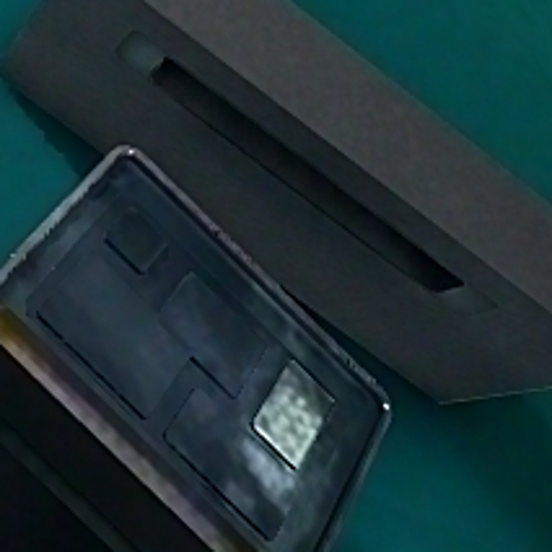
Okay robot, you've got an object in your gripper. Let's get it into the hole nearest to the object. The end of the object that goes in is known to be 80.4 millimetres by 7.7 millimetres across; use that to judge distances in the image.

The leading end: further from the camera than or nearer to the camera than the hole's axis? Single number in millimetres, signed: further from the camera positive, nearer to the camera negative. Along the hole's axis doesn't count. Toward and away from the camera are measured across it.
0

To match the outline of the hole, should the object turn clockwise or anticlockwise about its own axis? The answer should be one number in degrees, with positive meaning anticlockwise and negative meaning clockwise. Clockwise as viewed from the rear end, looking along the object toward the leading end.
0

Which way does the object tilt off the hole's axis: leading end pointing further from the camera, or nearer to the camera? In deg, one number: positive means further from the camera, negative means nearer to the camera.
19

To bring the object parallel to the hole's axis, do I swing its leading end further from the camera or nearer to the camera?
Nearer

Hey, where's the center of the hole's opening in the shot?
(305, 179)

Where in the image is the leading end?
(253, 276)

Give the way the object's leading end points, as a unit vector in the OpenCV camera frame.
[0.53, -0.55, 0.64]

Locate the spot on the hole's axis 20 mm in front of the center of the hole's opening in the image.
(267, 250)

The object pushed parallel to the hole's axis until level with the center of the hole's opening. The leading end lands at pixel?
(306, 181)

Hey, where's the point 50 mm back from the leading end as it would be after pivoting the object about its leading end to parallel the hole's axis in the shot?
(141, 482)

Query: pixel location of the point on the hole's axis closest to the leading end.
(253, 275)
